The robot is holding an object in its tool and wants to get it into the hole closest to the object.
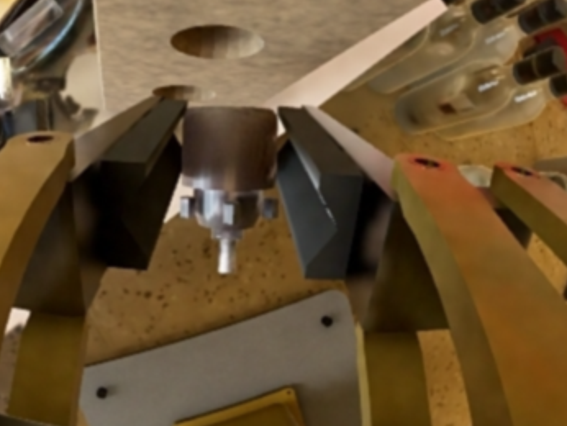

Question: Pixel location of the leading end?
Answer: [230, 109]
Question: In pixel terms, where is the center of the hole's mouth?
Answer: [216, 43]
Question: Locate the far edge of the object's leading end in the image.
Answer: [229, 111]
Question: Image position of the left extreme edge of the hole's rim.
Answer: [170, 43]
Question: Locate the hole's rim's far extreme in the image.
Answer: [217, 59]
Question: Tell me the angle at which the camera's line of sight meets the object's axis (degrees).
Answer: 86 degrees
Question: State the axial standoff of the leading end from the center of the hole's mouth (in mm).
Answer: 21.4 mm
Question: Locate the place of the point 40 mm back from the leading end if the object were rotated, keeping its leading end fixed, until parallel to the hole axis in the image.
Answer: [227, 242]
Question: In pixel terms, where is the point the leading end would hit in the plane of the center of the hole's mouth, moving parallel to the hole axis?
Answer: [232, 43]
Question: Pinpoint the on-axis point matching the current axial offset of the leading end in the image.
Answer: [214, 109]
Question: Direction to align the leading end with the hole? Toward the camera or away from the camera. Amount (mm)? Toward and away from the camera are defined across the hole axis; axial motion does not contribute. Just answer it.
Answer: away, 0.5 mm
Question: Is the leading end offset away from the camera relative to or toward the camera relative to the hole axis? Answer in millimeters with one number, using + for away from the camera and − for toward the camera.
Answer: -0.5
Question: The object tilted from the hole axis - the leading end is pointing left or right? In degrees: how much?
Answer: 0 degrees
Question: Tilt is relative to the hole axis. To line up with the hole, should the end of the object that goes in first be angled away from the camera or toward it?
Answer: away
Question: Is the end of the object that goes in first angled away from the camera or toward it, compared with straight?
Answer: toward
